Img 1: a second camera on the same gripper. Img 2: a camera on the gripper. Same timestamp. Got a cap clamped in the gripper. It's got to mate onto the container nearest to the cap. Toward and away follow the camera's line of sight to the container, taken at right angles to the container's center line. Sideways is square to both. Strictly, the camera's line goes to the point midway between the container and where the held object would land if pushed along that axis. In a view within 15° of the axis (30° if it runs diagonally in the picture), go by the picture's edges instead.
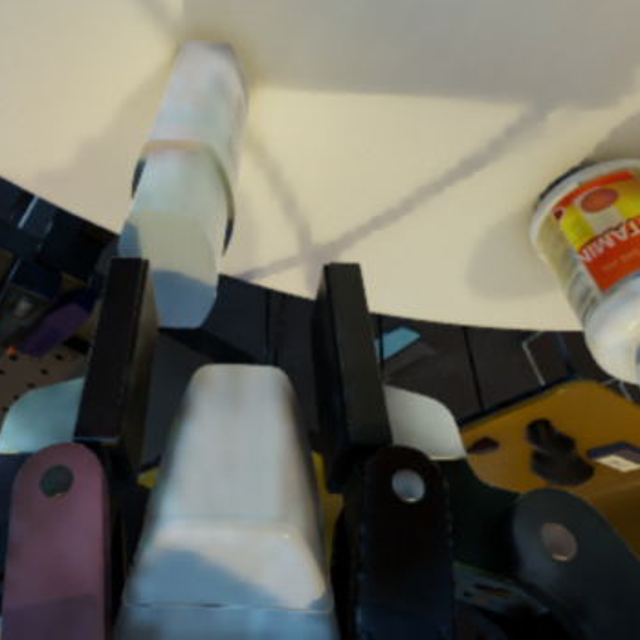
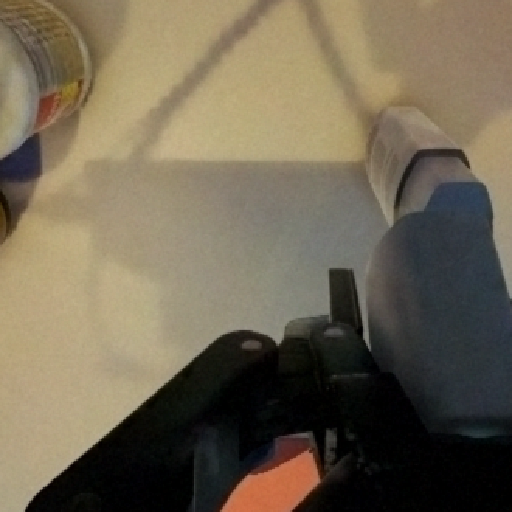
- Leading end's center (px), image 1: [238, 466]
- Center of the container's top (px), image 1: [168, 275]
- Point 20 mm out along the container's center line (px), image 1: [154, 337]
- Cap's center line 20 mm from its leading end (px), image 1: [234, 539]
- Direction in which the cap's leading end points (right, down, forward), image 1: [0.03, -0.26, 0.97]
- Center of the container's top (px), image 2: [453, 240]
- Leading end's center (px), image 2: [426, 269]
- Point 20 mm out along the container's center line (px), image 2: [472, 271]
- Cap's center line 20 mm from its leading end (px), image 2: [439, 346]
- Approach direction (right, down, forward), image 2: [-0.02, -0.42, 0.91]
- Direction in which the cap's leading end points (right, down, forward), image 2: [-0.01, -0.80, 0.60]
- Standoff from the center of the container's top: 42.1 mm
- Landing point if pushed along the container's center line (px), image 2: [394, 204]
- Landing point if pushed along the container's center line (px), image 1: [248, 314]
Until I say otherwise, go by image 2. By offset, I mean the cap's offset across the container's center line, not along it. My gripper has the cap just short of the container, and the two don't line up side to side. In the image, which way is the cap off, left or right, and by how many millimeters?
Left, 10.2 mm
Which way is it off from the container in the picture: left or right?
Left
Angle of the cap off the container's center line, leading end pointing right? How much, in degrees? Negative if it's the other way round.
14.7
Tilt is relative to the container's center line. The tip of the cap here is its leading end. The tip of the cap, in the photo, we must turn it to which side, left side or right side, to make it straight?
left
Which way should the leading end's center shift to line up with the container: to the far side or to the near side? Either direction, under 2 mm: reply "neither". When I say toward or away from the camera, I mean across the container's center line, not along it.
Far side
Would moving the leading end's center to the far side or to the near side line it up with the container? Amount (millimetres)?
21.4 mm to the far side
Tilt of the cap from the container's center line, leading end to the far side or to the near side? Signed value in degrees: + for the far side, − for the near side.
-24.0
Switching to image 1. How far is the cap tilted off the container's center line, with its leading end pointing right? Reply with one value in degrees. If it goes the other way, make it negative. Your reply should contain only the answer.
2.6
